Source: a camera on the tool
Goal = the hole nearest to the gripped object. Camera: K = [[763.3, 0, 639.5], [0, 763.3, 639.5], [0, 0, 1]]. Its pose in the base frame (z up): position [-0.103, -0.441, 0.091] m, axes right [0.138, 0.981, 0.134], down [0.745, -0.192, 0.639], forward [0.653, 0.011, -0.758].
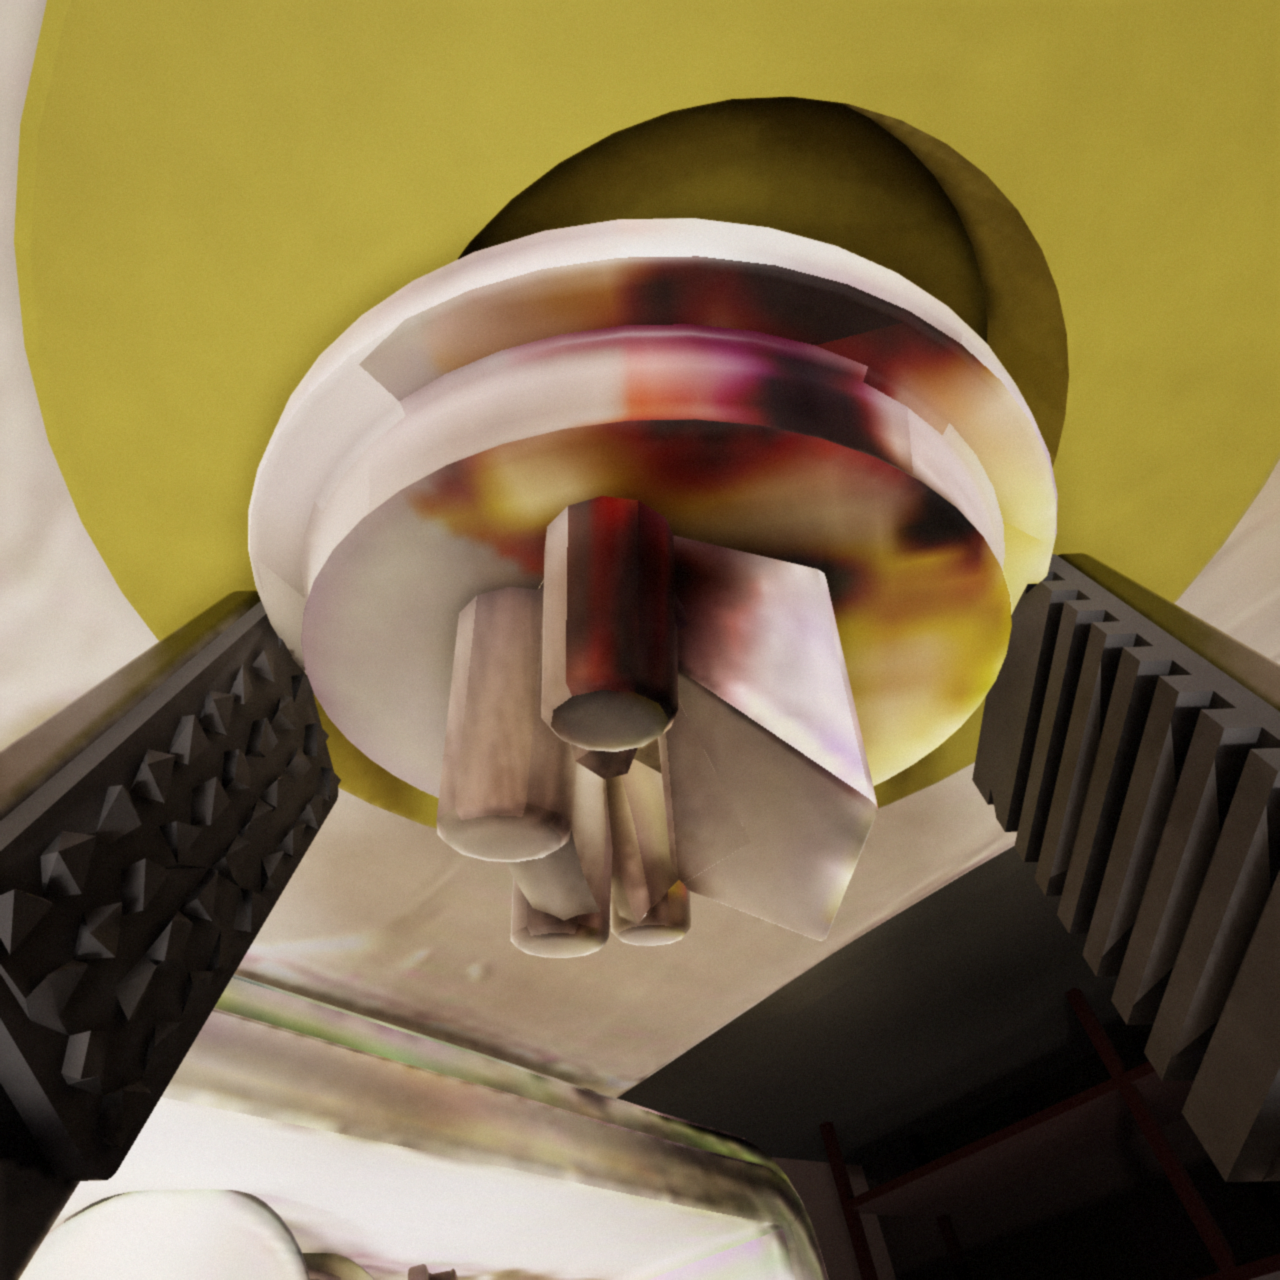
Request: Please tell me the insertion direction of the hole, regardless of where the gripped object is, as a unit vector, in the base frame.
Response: [0.00, 0.00, -1.00]
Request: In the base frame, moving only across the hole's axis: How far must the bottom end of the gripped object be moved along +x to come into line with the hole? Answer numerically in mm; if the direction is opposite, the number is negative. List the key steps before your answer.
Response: Move right ≈ 10.6 mm, along [-0.18, 0.98, 0.00]
Move to the far side ≈ 2.6 mm, along [0.98, 0.18, 0.00]
x: 10.6 × -0.18 + 2.6 × 0.98 = 0.6 mm
=> 0.6
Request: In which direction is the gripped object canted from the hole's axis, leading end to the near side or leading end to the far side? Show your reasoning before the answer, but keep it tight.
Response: Leading end at (651, 592)
20 mm back along its center line: (660, 786)
If it were straight, that would be at (691, 752)
The difference has a component of 28.5 px to the far side
At about 8.65 px/mm, that's 28.5 / 8.65 = 3.3 mm
Its tail end leans asin(3.3 / 20) = 9° that way, so its leading end points to the near side
=> near side
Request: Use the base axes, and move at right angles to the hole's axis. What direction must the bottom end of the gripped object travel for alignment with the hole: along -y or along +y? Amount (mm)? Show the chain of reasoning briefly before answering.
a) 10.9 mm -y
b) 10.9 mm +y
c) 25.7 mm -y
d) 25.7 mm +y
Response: Move right ≈ 10.6 mm, along [-0.18, 0.98, 0.00]
Move to the far side ≈ 2.6 mm, along [0.98, 0.18, 0.00]
y: 10.6 × 0.98 + 2.6 × 0.18 = 10.9 mm
=> b
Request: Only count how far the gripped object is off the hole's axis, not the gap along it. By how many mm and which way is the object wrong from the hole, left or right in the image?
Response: 10.6 mm left
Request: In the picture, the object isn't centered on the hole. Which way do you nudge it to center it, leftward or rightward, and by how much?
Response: Rightward, 10.6 mm
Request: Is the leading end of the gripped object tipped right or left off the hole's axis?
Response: right
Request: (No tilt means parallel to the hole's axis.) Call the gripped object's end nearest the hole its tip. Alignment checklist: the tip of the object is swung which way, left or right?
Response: right
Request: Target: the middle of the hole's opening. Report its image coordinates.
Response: (734, 505)
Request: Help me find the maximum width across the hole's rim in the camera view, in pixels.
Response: 713
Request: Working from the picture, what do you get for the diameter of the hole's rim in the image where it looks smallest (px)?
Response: 601
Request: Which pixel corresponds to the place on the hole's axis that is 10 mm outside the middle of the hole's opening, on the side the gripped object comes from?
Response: (757, 557)
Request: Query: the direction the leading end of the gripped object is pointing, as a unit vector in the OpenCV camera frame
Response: [-0.02, -0.79, 0.61]
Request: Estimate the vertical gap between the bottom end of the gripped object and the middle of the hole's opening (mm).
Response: 13.0
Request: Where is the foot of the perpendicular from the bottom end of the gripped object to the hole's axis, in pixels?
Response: (765, 574)
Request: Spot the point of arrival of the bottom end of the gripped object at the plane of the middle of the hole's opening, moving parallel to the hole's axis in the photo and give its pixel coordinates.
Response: (634, 519)
